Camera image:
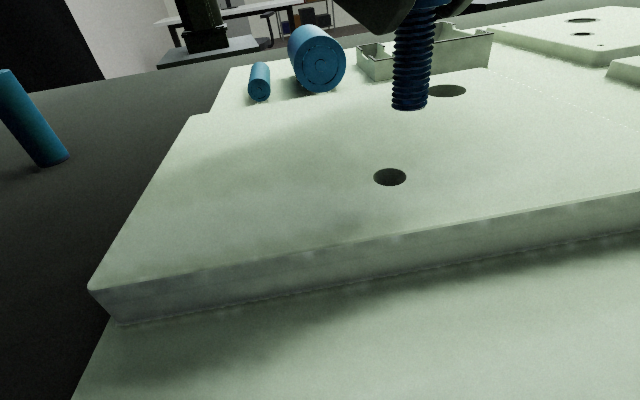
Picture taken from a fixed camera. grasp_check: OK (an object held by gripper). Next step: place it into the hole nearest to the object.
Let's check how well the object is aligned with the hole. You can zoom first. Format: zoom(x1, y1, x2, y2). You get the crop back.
zoom(290, 0, 530, 240)
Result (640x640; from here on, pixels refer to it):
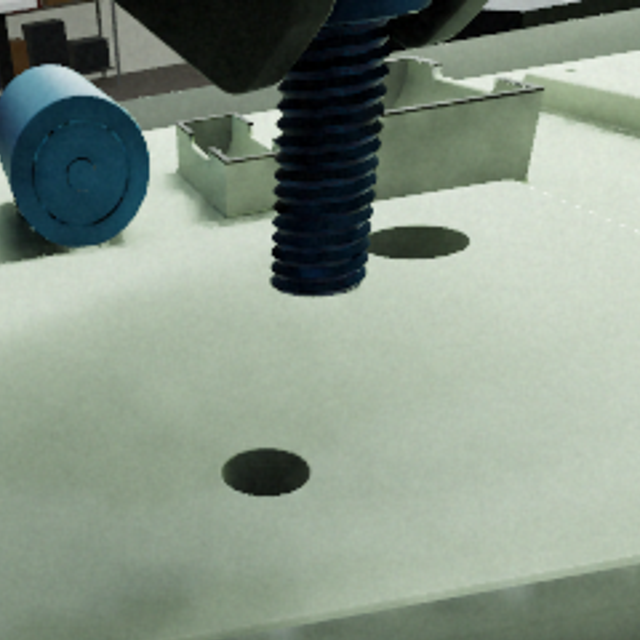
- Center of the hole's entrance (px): (265, 470)
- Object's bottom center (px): (317, 282)
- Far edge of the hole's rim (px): (266, 448)
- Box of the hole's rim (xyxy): [222, 448, 309, 495]
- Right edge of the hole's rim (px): (309, 471)
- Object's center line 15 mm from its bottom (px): (330, 93)
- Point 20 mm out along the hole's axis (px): (268, 285)
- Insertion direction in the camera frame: [0.12, 0.79, 0.60]
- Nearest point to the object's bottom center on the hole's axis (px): (268, 284)
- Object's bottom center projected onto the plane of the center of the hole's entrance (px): (306, 470)
